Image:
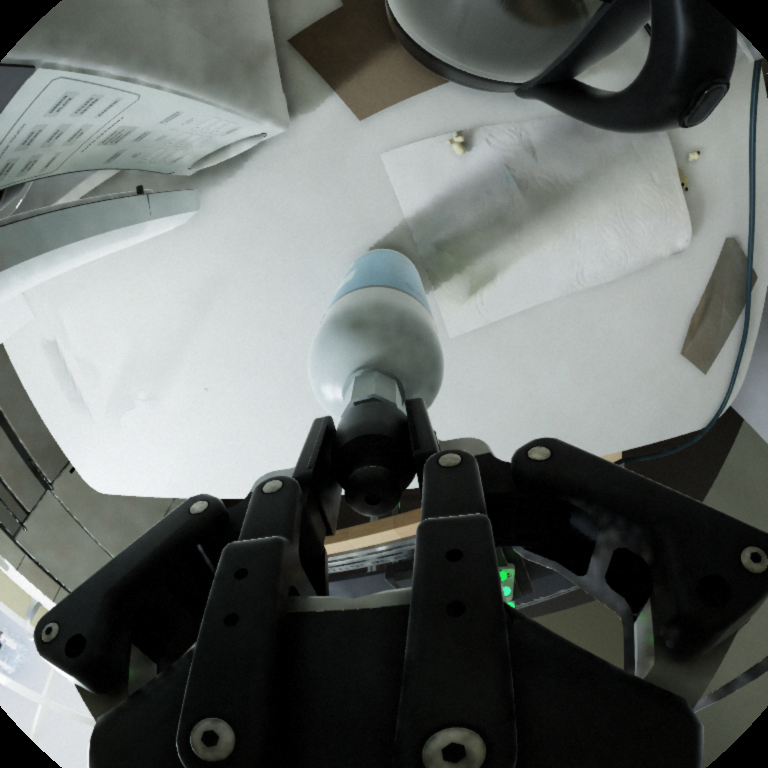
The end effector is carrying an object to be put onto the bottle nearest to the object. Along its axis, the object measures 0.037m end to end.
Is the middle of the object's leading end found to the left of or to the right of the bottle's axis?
Right

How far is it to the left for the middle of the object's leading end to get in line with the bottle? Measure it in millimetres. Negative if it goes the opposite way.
2

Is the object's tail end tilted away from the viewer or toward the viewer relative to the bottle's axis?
Toward

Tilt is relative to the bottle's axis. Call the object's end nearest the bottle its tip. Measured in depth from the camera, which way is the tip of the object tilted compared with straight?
Away from the camera

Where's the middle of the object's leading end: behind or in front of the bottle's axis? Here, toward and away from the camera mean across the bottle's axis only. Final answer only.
Behind

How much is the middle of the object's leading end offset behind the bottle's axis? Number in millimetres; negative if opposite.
3

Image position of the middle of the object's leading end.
[375, 435]

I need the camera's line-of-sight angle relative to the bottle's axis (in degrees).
37 degrees

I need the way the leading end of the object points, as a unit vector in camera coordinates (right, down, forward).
[-0.01, -0.32, 0.95]

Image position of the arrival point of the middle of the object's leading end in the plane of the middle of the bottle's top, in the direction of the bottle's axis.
[375, 425]

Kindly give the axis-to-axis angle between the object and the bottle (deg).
12 degrees
